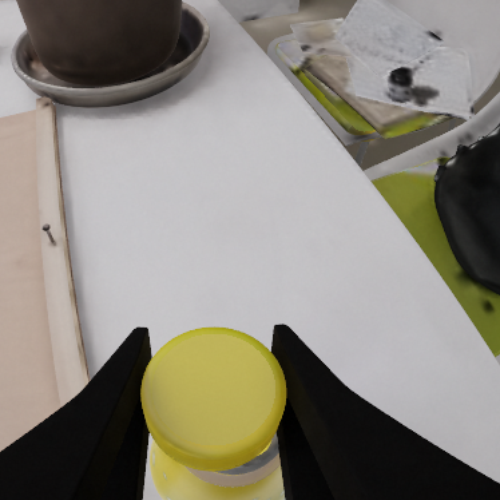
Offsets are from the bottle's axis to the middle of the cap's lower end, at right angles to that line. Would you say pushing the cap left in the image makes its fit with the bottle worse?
Yes
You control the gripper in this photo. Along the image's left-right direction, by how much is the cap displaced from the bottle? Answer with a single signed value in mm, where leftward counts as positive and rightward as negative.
+5.5 mm
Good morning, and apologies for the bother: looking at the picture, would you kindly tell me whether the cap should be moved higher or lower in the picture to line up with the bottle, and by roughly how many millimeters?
Lower, by 2.1 mm
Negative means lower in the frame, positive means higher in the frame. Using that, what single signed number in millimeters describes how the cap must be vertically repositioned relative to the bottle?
-2.1 mm
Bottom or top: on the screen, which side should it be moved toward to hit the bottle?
bottom
